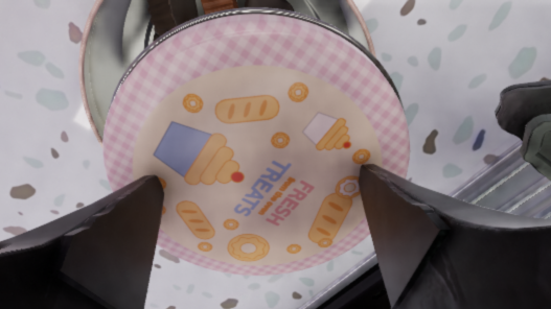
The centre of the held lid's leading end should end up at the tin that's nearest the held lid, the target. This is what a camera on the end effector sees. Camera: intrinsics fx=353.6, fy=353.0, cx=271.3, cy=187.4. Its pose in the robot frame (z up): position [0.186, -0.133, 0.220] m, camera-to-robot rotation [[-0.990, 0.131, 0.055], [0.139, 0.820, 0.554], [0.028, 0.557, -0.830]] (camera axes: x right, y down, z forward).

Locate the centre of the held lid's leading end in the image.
(258, 166)
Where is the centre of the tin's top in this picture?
(232, 109)
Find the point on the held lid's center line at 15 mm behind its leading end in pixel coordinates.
(258, 185)
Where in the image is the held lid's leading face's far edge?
(248, 260)
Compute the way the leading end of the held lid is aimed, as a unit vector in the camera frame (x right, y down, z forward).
[-0.03, -0.62, 0.78]
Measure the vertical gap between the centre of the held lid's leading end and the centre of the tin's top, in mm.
7.7 mm
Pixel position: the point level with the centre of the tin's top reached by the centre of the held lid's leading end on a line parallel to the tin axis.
(258, 158)
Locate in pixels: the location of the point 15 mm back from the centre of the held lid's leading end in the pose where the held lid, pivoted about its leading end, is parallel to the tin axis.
(258, 183)
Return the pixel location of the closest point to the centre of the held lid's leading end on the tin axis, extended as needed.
(231, 116)
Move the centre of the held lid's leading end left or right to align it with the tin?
Left
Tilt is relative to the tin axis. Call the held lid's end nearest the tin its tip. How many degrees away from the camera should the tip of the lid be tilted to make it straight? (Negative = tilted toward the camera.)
4°
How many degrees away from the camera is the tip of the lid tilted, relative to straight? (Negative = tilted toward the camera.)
-4°
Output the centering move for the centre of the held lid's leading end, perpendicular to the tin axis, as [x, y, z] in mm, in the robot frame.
[8.0, -26.8, 0.0]
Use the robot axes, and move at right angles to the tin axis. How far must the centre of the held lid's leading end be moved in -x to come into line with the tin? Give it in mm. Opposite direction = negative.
-8.0
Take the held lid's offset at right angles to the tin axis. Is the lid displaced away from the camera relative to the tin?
Yes
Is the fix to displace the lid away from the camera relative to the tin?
No
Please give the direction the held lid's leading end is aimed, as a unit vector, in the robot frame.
[-0.01, -0.08, -1.00]
